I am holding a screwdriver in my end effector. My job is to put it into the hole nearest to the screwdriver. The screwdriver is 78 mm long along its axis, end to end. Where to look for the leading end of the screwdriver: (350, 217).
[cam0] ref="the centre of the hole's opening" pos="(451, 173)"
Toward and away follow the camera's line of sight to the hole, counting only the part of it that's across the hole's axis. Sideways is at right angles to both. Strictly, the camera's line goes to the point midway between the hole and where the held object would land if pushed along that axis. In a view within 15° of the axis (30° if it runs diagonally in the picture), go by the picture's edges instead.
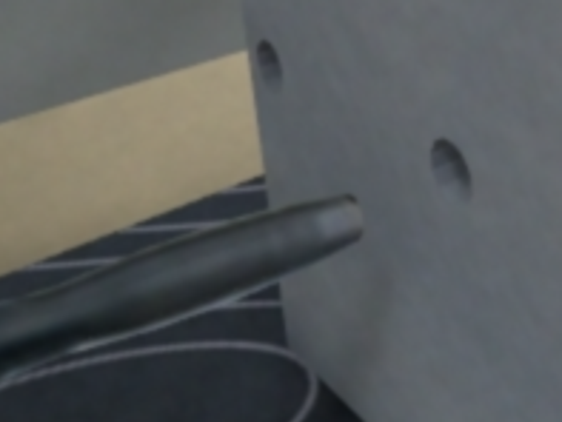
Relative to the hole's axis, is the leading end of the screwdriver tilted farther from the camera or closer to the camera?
Farther
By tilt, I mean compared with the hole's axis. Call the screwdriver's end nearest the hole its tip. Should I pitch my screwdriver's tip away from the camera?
No.
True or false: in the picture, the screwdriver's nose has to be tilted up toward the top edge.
True
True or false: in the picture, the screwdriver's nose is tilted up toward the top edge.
False
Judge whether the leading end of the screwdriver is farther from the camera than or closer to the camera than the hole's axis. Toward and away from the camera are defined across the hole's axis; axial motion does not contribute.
Farther
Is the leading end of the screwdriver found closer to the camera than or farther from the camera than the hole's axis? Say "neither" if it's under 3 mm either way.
Farther
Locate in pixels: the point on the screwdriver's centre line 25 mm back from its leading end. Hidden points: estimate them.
(74, 314)
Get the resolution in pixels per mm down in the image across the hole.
9.5
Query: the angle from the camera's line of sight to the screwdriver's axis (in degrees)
62.5°
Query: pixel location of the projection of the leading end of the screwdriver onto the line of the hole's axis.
(367, 213)
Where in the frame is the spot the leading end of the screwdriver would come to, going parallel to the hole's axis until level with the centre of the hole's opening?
(432, 178)
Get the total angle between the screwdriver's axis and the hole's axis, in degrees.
8.7°
